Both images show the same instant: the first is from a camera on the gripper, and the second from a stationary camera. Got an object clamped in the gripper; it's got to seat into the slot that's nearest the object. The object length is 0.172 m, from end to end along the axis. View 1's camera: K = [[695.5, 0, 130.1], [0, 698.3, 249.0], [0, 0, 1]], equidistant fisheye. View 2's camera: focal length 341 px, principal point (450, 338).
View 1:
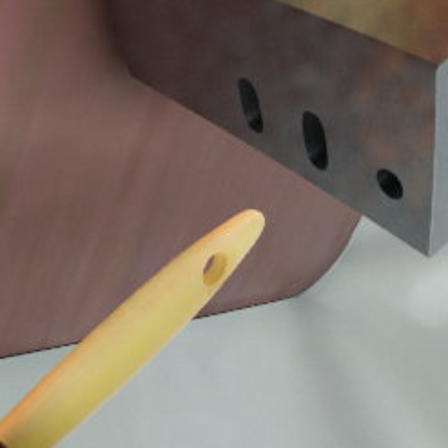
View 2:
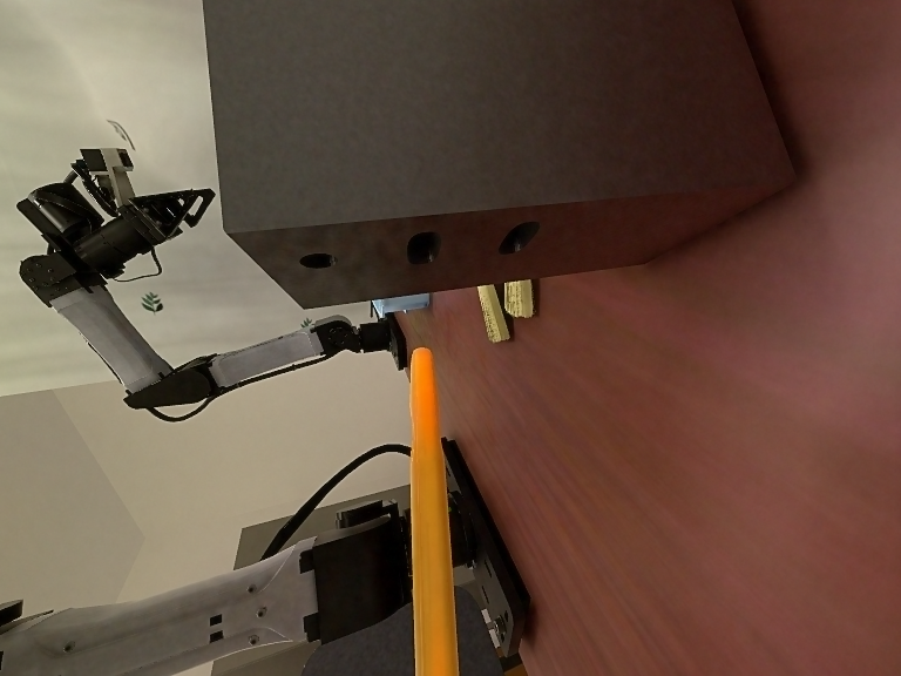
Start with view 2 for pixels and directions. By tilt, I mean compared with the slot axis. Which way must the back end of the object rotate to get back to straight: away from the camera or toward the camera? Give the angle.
Away from the camera, 3°
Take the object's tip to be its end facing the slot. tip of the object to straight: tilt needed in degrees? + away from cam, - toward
-3°
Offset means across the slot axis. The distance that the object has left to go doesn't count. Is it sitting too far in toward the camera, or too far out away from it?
Too far in toward the camera
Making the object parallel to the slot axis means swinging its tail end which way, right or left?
Right
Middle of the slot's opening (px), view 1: (315, 141)
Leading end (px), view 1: (260, 214)
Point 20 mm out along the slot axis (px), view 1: (253, 185)
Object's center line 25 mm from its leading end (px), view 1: (183, 289)
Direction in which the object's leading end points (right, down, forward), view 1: [0.71, -0.63, 0.30]
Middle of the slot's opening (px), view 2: (423, 249)
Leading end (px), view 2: (421, 348)
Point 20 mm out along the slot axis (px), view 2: (439, 334)
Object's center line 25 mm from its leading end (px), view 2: (427, 477)
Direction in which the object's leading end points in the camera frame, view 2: [-0.06, -0.98, 0.20]
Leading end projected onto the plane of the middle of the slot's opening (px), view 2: (403, 244)
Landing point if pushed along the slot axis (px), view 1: (330, 162)
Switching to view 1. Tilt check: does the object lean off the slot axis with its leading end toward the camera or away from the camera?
Away
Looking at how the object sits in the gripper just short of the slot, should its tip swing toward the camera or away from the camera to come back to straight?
Its tip should swing 4° toward the camera.
